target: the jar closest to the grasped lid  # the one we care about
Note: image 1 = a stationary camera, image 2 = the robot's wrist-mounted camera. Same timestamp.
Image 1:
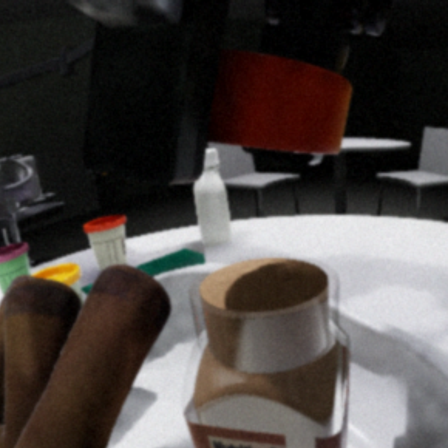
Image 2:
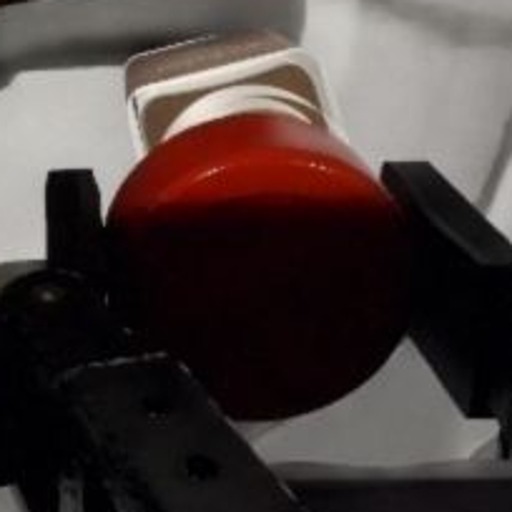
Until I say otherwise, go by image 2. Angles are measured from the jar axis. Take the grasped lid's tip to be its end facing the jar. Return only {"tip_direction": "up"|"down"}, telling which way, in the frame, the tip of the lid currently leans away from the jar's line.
{"tip_direction": "up"}

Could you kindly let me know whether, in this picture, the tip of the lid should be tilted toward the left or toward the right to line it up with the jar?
The tip should be tilted toward the right.

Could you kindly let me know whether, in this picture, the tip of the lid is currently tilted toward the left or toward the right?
The tip is tilted toward the left.

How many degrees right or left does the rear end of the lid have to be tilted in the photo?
5° left.

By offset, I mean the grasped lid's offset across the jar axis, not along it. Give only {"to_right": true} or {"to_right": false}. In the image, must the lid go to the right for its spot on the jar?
{"to_right": true}
